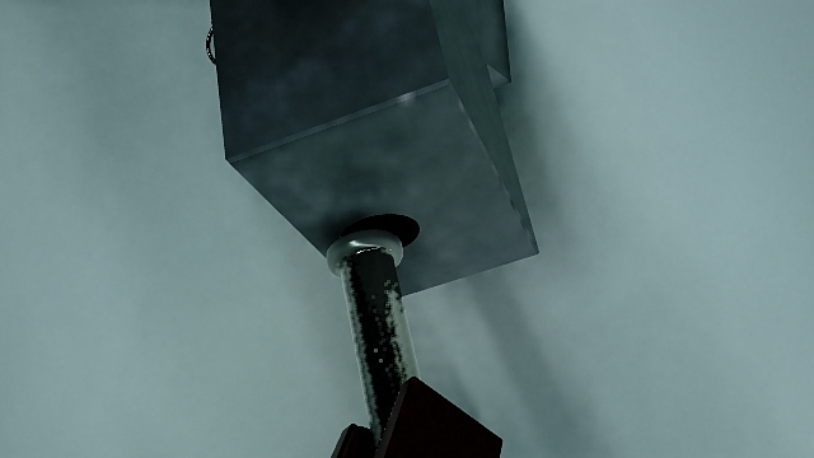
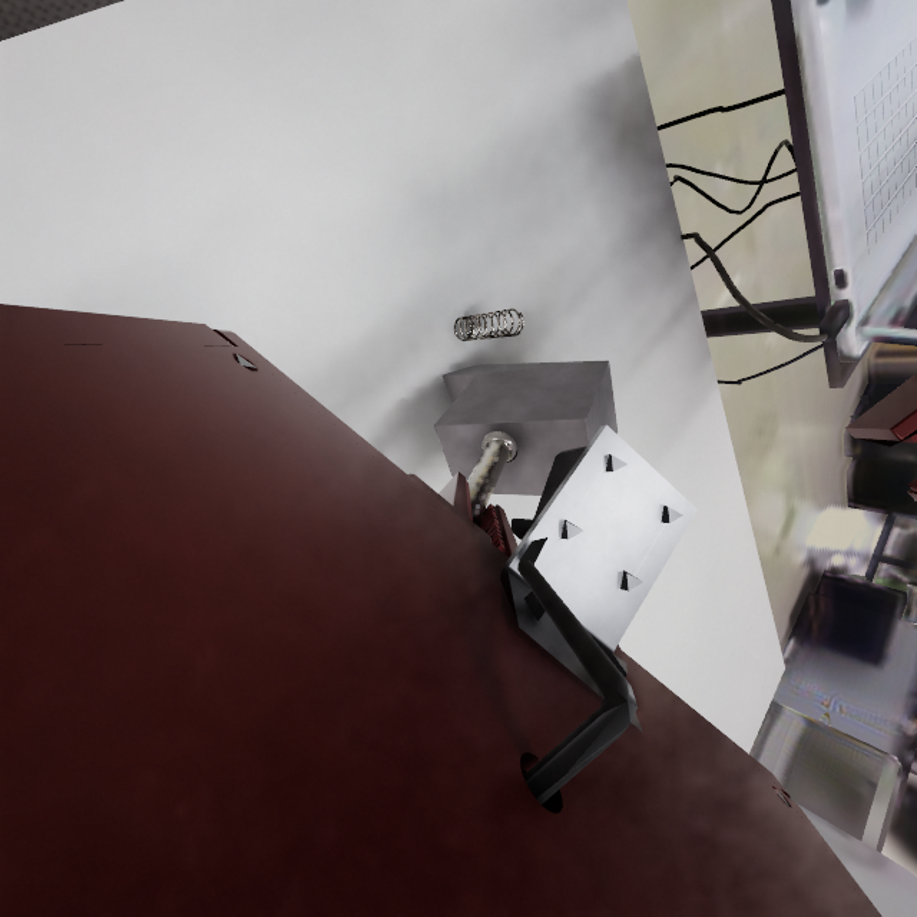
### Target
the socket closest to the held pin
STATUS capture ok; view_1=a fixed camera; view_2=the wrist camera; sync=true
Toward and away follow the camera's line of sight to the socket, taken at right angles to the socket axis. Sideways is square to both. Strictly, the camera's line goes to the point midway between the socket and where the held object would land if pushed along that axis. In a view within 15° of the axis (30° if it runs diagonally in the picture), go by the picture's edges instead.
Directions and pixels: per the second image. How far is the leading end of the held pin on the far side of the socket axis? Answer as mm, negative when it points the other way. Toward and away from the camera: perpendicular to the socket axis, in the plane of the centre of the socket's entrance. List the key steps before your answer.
The second image: leading end at (500, 445), socket at (500, 447)
The first image: leading end at (363, 248), socket at (379, 235)
Let g be the gap along the axis, d the offset away from the second image's camera, and s the offset to the right in the second image
s ≈ -0.7 mm
In the second image it looks -1.2 mm out along the axis: 0.64 g + 0.77 d = -1.2
In the first image it looks -4.0 mm across the axis (right is positive): 0.91 d + 0.41 s = -4.0
Solving: g = 3.0 mm, d = -4.1 mm
Answer: -4.1

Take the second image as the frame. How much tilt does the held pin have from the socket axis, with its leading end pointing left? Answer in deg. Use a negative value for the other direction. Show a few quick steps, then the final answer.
Leading end at (500, 445)
30 mm back along its center line: (480, 485)
If it were straight, that would be at (477, 483)
The difference has a component of 4.3 px right
At about 2.33 px/mm, that's 4.3 / 2.33 = 1.8 mm
Its tail end leans asin(1.8 / 30) = 3° that way, so its leading end points left
Answer: 3

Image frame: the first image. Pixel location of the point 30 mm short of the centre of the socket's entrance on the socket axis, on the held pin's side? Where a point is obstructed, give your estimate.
(403, 361)

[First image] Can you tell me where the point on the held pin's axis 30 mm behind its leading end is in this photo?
(389, 373)

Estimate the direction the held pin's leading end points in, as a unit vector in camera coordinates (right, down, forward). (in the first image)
[-0.20, -0.82, 0.53]

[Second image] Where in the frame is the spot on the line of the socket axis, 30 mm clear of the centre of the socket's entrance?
(477, 485)

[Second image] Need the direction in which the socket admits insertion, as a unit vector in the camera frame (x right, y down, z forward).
[0.40, -0.57, 0.72]

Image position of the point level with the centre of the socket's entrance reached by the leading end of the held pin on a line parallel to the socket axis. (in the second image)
(502, 441)

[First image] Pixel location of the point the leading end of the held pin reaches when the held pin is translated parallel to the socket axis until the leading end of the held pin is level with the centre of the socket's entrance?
(361, 236)
